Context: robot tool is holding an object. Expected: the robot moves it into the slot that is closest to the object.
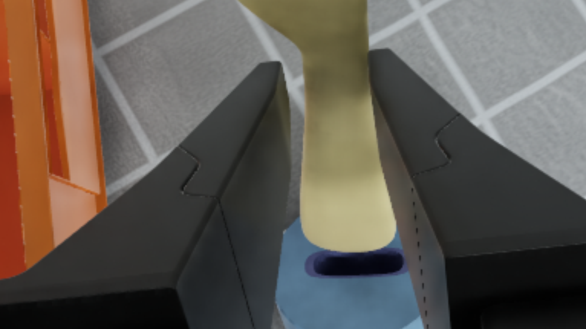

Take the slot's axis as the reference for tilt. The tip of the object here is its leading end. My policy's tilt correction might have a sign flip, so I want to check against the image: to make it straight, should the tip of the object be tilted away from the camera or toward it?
The tip should be tilted toward the camera.

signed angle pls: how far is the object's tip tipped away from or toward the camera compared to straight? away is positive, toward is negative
+15°

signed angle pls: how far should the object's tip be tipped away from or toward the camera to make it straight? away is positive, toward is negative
-15°

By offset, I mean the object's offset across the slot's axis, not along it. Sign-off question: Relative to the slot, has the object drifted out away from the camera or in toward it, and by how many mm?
In toward the camera, 5 mm

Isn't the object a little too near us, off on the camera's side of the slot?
Yes

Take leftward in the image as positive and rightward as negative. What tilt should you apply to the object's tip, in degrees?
-3°

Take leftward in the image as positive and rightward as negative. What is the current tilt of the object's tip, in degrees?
3°

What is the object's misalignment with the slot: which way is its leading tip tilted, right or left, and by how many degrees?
Left, 3 degrees
